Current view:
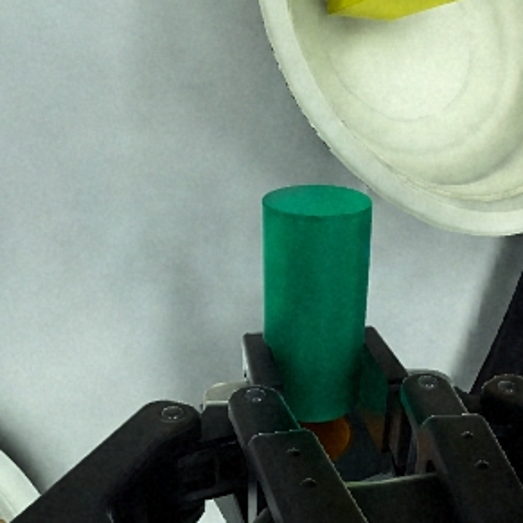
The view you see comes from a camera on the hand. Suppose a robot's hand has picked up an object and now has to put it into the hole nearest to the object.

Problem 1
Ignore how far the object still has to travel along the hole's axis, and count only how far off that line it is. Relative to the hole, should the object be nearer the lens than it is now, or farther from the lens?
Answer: Nearer
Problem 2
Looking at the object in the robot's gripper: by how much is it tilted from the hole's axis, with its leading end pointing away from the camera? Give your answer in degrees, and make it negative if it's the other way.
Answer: -1
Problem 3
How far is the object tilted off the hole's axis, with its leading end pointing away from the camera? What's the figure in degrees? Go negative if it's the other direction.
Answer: -1
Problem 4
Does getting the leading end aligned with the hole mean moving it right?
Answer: No
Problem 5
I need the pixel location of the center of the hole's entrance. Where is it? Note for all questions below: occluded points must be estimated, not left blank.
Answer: (299, 431)
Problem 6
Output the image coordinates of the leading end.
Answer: (311, 394)
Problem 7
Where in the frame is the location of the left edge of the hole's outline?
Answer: (250, 428)
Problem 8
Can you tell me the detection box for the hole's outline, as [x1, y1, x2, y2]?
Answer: [249, 401, 349, 464]
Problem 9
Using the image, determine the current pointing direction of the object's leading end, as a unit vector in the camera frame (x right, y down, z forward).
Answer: [0.04, 0.92, 0.39]
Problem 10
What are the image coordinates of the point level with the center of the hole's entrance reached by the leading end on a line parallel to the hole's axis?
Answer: (310, 414)
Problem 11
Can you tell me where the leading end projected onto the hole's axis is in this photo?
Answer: (300, 410)
